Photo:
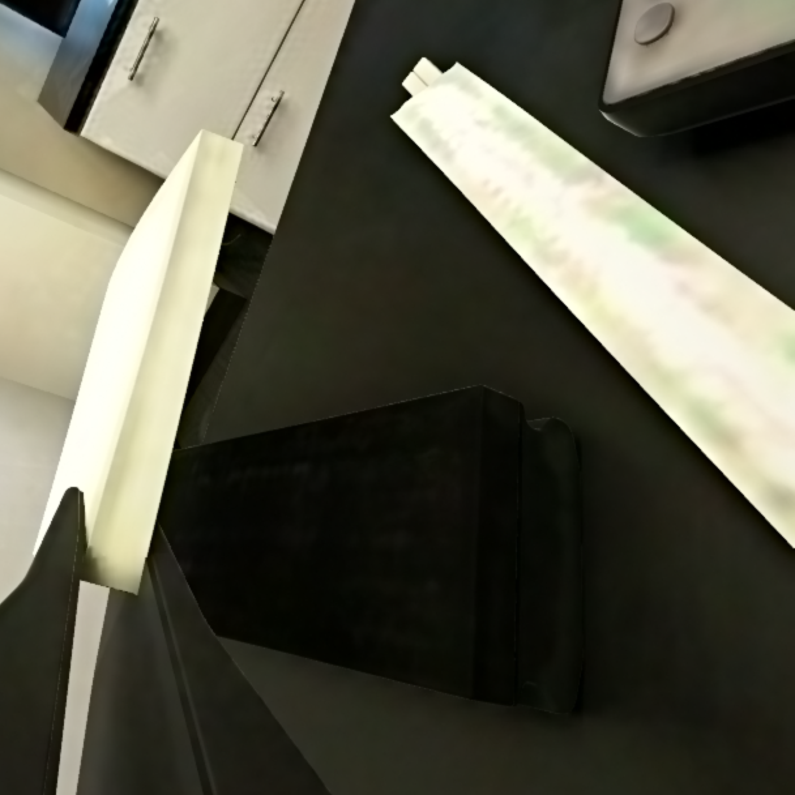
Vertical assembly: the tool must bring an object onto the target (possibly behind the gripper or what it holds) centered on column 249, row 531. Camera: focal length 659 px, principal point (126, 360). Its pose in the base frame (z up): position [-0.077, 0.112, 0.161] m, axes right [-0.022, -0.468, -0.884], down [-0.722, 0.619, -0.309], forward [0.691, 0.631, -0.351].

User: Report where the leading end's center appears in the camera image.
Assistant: (140, 392)

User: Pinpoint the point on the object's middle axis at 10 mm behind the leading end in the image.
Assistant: (96, 378)

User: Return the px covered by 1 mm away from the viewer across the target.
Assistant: 2.3

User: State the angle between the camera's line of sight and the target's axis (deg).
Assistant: 55°

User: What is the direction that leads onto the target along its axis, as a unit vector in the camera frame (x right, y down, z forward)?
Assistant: [0.88, 0.31, 0.35]

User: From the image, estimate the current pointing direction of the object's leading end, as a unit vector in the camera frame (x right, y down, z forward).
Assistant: [0.94, 0.30, 0.15]

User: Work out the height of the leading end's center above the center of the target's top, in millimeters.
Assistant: 45 mm

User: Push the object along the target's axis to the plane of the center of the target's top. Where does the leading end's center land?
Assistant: (304, 447)

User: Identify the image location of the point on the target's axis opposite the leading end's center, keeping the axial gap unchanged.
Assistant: (89, 488)

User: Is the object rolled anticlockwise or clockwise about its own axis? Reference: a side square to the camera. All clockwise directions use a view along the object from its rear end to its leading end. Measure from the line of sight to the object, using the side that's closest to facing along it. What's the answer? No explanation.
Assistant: anticlockwise

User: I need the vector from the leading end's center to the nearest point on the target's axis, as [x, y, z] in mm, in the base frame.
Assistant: [-9.8, 25.0, 0.0]

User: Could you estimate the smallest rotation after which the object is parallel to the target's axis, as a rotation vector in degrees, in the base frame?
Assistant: [9, -8, 0]

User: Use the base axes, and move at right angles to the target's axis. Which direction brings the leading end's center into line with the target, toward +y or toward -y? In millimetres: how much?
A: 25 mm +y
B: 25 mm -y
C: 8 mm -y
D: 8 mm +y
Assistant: A

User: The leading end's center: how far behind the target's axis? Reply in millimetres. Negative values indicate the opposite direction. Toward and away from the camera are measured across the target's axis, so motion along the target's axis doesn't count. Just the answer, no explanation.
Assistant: -13

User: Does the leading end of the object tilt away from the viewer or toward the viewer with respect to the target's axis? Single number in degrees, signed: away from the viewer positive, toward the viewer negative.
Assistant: -12

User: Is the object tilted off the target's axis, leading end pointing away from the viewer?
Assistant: no

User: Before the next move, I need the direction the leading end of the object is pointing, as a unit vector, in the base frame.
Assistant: [-0.14, -0.16, -0.98]

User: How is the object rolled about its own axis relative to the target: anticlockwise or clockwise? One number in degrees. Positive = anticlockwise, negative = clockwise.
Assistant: -3
